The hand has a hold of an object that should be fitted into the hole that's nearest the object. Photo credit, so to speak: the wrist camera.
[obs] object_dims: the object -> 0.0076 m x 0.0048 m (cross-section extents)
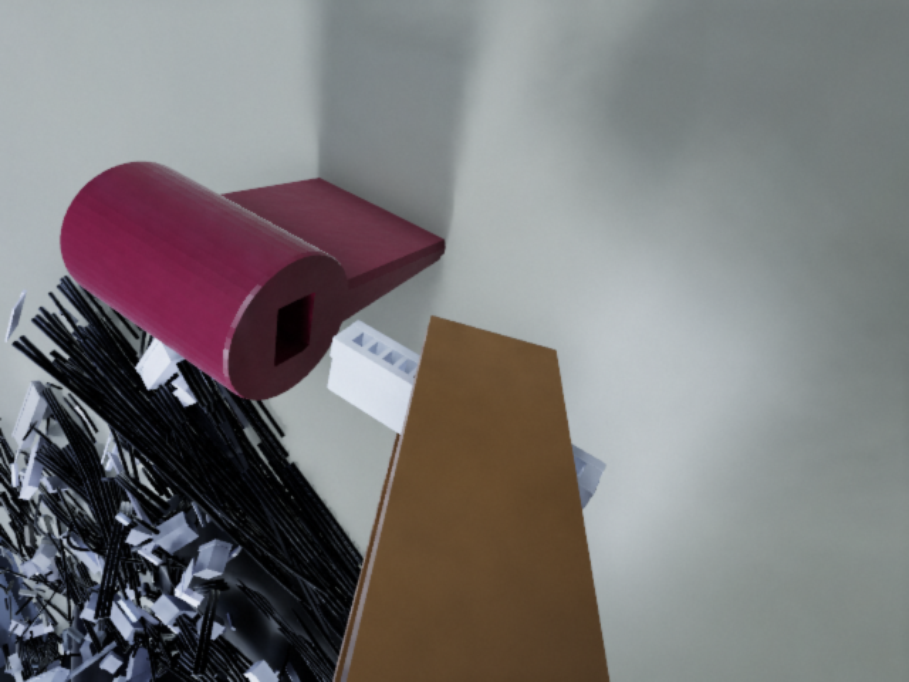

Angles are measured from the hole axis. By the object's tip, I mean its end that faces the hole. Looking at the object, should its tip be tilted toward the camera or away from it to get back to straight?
away
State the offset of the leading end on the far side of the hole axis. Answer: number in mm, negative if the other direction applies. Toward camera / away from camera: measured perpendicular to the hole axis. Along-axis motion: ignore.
-4.8
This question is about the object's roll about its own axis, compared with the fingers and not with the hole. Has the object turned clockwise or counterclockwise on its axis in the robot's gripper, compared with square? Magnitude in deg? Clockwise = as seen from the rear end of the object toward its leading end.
Clockwise, 0.2 deg
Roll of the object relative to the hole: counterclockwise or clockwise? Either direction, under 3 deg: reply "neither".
neither
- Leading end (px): [340, 353]
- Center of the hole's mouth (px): [294, 329]
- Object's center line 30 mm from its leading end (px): [574, 495]
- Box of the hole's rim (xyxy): [274, 291, 315, 367]
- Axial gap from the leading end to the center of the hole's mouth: 9.9 mm
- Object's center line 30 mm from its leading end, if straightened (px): [574, 496]
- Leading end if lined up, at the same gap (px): [353, 366]
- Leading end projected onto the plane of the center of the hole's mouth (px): [278, 314]
